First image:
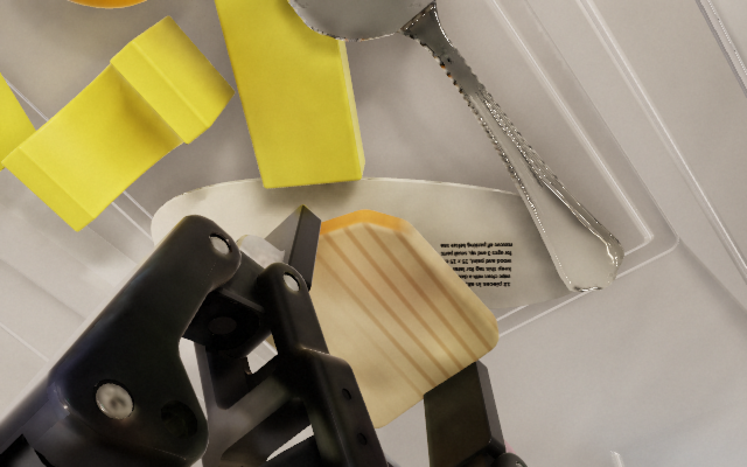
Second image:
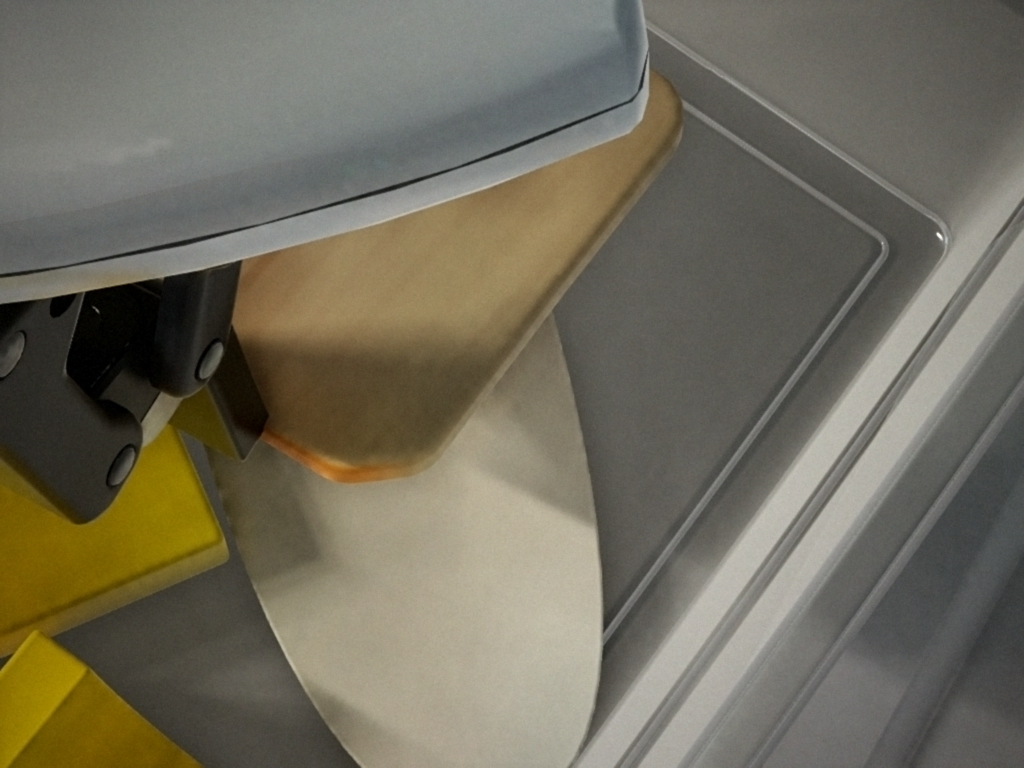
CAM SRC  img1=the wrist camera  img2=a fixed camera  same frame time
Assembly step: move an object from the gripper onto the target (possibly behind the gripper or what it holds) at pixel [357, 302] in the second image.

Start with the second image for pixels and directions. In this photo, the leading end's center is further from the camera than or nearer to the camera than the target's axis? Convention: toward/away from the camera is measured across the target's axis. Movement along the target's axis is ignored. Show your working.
The second image: leading end at [369, 205], target at [357, 302]
The first image: leading end at [369, 312], target at [368, 248]
Let g be the gap along the axis, d the offset away from the second image's camera, and s the offset to the right in the second image
s ≈ 3.2 mm
In the second image it looks 13.0 mm out along the axis: 0.31 g + 0.95 d - 0.01 s = 13.0
In the first image it looks 19.5 mm out along the axis: 0.56 g + 0.01 d + 0.83 s = 19.5
Solving: g = 30.0 mm, d = 3.9 mm
=> further
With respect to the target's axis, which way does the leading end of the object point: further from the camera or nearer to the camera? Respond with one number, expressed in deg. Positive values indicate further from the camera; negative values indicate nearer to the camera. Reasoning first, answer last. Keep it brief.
Leading end at [369, 205]
10 mm back along its center line: [366, 178]
If it were straight, that would be at [367, 180]
The difference has a component of 1.6 px further from the camera
At about 7.0 px/mm, that's 1.6 / 7.0 = 0.2 mm
Its tail end leans asin(0.2 / 10) = 1° that way, so its leading end points nearer to the camera
=> -1
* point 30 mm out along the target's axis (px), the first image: [359, 301]
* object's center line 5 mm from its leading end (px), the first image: [368, 322]
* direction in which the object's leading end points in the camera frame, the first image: [0.07, -0.53, 0.85]
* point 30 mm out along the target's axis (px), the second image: [349, 235]
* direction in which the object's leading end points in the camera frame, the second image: [0.00, 0.31, 0.95]
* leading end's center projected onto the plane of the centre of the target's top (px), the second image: [376, 275]
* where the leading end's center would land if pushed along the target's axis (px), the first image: [378, 257]
